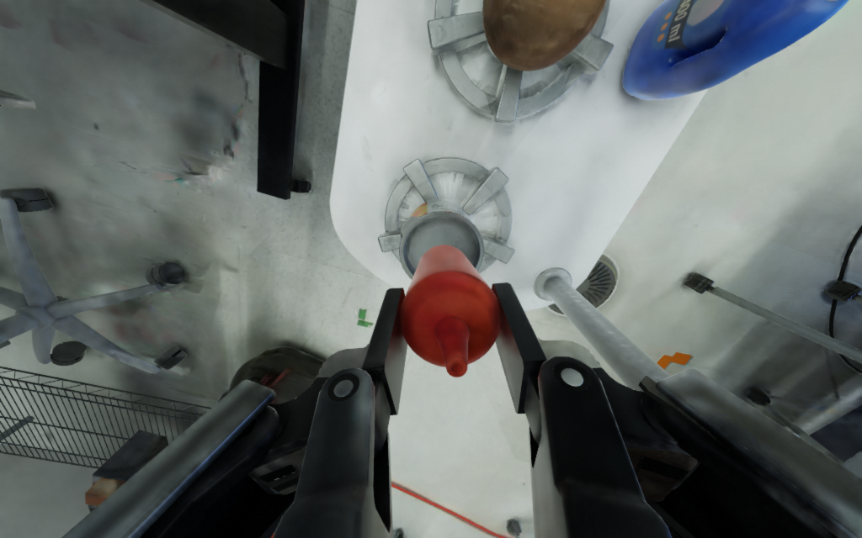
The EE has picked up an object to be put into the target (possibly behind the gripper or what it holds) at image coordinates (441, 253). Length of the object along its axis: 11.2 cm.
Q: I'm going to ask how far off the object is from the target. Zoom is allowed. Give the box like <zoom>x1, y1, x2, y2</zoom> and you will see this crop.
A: <zoom>260, 110, 670, 520</zoom>
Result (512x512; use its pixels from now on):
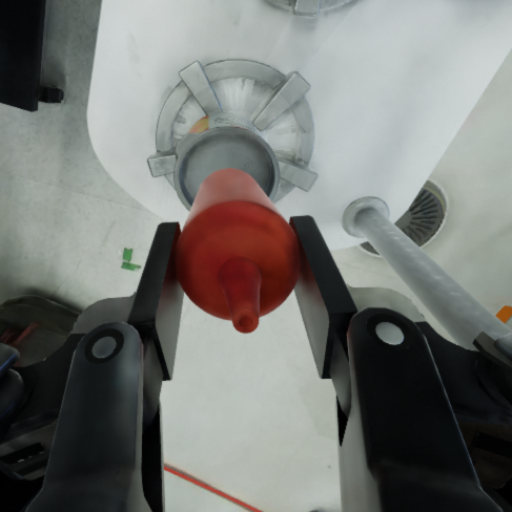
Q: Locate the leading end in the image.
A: [229, 199]
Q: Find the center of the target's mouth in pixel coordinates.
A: [226, 179]
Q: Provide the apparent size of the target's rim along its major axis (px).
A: 94
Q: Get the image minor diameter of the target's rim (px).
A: 87
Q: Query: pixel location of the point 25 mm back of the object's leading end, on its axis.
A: [230, 210]
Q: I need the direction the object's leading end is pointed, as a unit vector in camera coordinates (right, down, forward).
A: [0.02, -0.20, 0.98]
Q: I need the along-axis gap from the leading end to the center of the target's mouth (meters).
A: 0.0303
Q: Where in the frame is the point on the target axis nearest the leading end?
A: [228, 199]
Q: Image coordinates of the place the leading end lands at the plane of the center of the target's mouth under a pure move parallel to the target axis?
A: [227, 179]
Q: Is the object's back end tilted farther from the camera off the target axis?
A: No
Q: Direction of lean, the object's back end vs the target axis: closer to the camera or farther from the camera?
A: Closer
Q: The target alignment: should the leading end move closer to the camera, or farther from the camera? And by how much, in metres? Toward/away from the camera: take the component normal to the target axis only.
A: 0.0001 m farther
